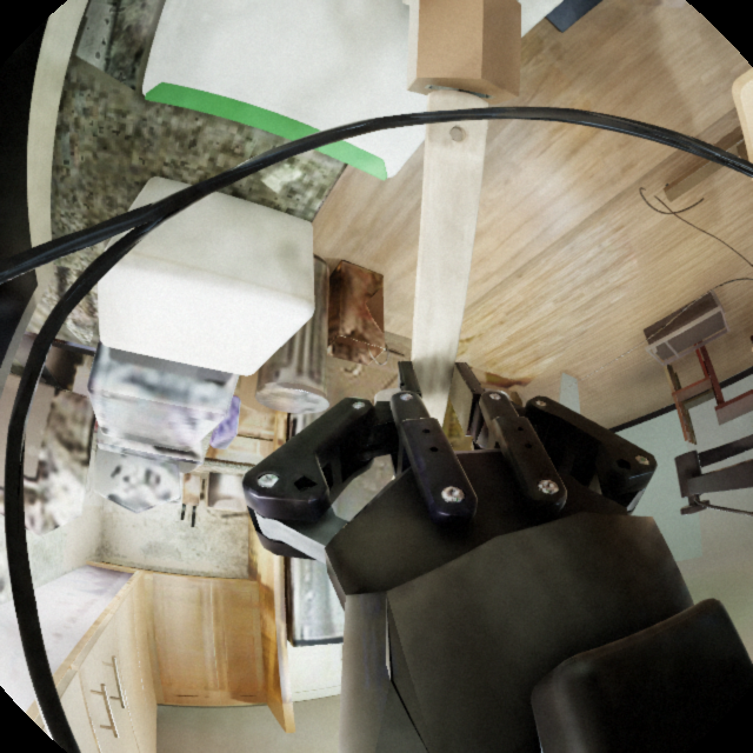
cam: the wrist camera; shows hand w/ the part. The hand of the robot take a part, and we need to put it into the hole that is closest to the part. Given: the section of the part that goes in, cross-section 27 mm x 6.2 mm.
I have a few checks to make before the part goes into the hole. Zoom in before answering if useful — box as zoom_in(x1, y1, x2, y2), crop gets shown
zoom_in(380, 40, 640, 300)
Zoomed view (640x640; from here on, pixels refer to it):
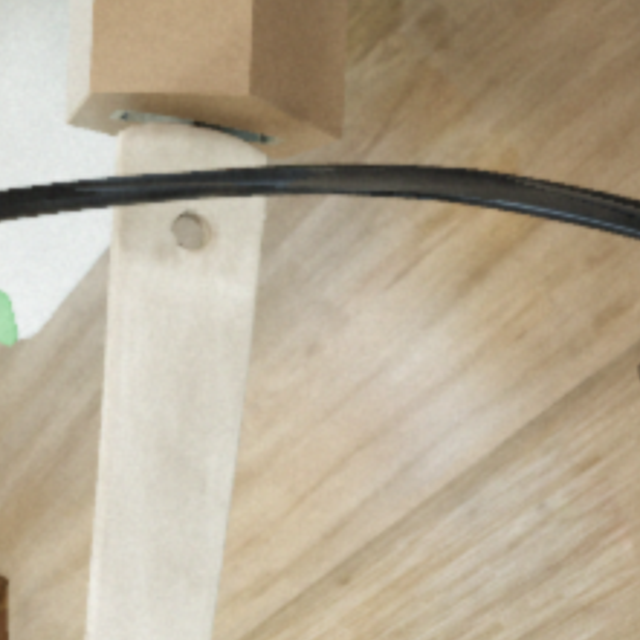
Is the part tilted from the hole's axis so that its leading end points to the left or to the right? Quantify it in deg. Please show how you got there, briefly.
Leading end at [195, 129]
50 mm back along its center line: [179, 388]
If it were straight, that would be at [176, 387]
The difference has a component of 3.4 px to the right
At about 5.62 px/mm, that's 3.4 / 5.62 = 0.6 mm
Its rear end leans asin(0.6 / 50) = 1° that way, so its leading end points to the left
So: 1° left
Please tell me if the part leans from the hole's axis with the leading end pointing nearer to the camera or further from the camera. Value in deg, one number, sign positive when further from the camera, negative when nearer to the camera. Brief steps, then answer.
If it were straight, the part would be seen about 75° from end-on
It's seen about 70° from end-on
Its rear end leans 75 - 70 = 5° nearer to the camera, so its leading end points further from the camera
So: 5
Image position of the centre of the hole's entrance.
[198, 126]
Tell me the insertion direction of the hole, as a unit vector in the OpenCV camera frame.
[0.04, -0.82, -0.57]
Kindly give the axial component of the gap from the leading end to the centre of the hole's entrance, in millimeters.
2.0
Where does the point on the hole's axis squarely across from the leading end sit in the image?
[198, 136]
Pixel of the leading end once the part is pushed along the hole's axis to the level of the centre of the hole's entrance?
[196, 119]
